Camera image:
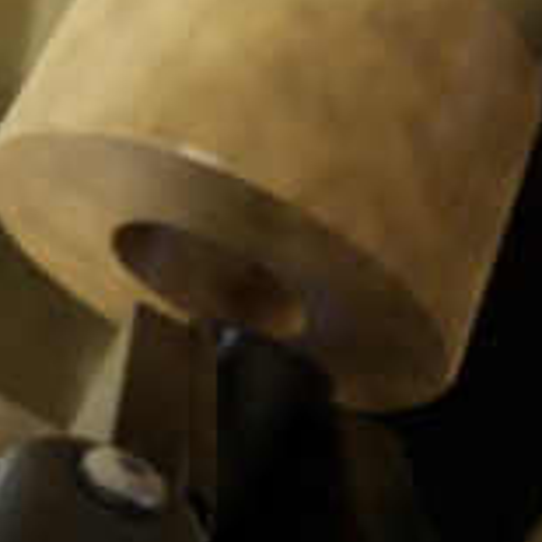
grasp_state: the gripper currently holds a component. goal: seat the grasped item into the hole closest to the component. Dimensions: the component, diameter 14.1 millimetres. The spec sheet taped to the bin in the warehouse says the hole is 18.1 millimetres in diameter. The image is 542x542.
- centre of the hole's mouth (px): (206, 281)
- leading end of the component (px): (267, 345)
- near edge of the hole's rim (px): (220, 242)
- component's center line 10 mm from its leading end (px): (221, 457)
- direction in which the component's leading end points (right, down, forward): [0.41, -0.80, 0.43]
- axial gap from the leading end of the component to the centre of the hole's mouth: 1.9 mm
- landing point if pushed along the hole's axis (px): (275, 326)
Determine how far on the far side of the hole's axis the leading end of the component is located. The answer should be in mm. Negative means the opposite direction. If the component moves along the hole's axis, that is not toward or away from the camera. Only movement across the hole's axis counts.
2.7
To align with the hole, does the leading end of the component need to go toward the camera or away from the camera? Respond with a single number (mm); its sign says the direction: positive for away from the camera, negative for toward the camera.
-2.7
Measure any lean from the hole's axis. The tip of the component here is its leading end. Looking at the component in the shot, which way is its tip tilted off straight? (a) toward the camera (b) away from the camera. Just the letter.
a
